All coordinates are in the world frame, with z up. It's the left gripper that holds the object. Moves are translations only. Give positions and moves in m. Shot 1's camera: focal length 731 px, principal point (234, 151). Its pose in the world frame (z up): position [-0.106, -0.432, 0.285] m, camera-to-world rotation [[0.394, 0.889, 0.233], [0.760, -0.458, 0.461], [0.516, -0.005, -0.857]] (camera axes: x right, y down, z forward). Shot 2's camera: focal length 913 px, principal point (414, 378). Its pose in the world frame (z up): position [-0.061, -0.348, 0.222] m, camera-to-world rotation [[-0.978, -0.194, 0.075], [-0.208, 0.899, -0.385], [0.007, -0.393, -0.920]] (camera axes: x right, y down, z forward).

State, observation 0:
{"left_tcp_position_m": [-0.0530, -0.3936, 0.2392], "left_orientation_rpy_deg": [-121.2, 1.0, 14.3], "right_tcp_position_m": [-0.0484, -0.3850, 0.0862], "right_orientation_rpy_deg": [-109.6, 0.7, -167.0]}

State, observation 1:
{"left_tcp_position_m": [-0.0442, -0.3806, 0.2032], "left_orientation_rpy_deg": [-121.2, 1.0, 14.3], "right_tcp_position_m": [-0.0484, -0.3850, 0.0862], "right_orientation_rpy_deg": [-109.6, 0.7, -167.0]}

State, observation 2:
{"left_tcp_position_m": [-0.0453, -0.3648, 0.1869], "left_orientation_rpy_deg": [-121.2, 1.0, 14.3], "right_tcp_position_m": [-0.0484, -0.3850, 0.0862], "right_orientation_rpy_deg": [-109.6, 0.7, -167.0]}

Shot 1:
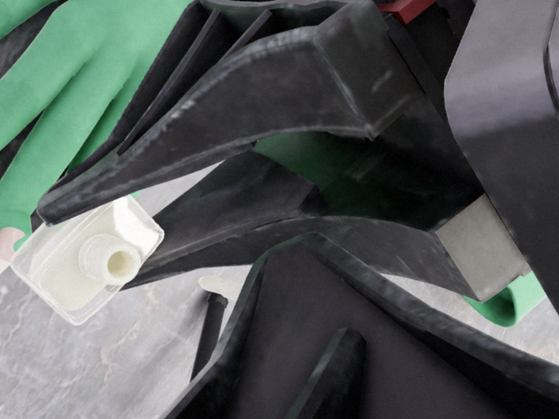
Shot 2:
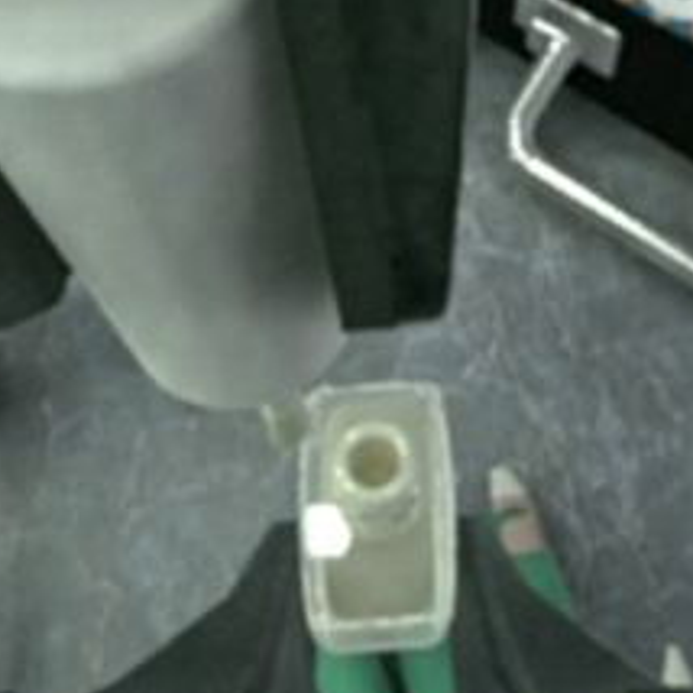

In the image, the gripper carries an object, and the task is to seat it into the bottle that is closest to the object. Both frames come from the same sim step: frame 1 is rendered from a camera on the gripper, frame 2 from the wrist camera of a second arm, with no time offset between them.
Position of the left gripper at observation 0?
[-0.0530, -0.3936, 0.2392]

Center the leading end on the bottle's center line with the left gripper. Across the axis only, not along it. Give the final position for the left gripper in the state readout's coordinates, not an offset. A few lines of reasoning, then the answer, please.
Now at [-0.0453, -0.3648, 0.1869]
Move by [-0.0050, -0.0074, 0.0000]
x: -0.0453 - 0.0050 = -0.0503
y: -0.3648 - 0.0074 = -0.3722
z: 0.1869 + 0.0000 = 0.1869
Final answer: [-0.0503, -0.3722, 0.1869]
